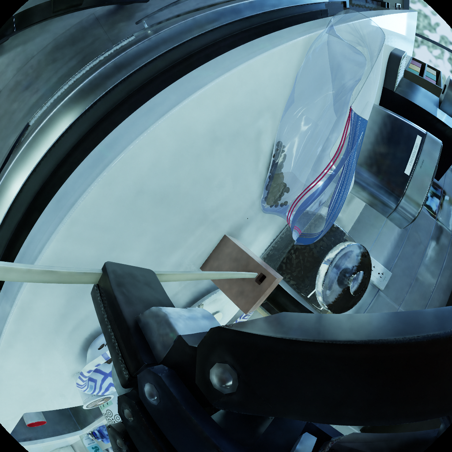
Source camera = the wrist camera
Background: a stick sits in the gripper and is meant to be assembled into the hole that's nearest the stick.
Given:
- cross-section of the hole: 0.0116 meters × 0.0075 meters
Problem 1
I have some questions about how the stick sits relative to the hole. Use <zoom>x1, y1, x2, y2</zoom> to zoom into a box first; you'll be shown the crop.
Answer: <zoom>220, 220, 320, 320</zoom>
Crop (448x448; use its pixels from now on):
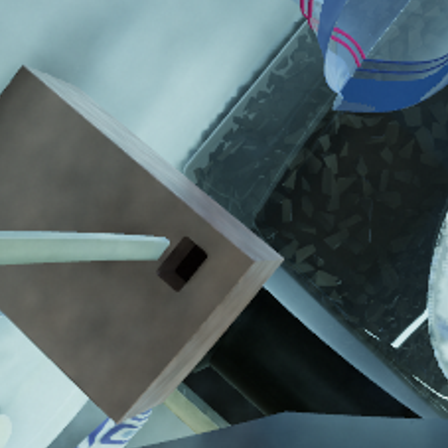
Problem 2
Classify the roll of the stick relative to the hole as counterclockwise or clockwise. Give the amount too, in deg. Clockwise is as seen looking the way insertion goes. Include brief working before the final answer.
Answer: Across its leading end, its midline runs from [154, 257] to [167, 239]
Matched to the hole, that would run from [154, 257] to [168, 239]
So it's rolled about 2° counterclockwise
So: counterclockwise, 2°
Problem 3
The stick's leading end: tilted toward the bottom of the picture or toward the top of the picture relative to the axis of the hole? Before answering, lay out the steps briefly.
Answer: Leading end at [161, 248]
50 mm back along its center line: [76, 256]
If it were straight, that would be at [74, 248]
The difference has a component of 8.6 px toward the bottom of the picture
At about 5.55 px/mm, that's 8.6 / 5.55 = 1.5 mm
Its back end leans asin(1.5 / 50) = 2° that way, so its leading end points toward the top of the picture
So: up
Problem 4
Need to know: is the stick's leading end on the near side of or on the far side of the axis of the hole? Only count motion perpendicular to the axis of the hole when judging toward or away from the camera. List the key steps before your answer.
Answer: Leading end at [161, 248], hole at [181, 264]
Gap along the axis ≈ 4.1 mm
Pushed straight in, it lands at [166, 248]
Its miss has a component of 14.8 px to the far side
Scale that way ≈ 4.11 px/mm
Offset = 14.8 / 4.11 = 3.6 mm
So: far side
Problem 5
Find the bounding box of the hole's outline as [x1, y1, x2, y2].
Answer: [154, 234, 209, 293]
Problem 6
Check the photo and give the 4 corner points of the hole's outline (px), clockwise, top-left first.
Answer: [185, 234], [209, 255], [177, 293], [154, 272]
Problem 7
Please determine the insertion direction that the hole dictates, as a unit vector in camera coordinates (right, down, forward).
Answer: [0.44, 0.22, 0.87]
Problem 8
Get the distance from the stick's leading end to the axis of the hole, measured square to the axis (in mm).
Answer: 5.2 mm
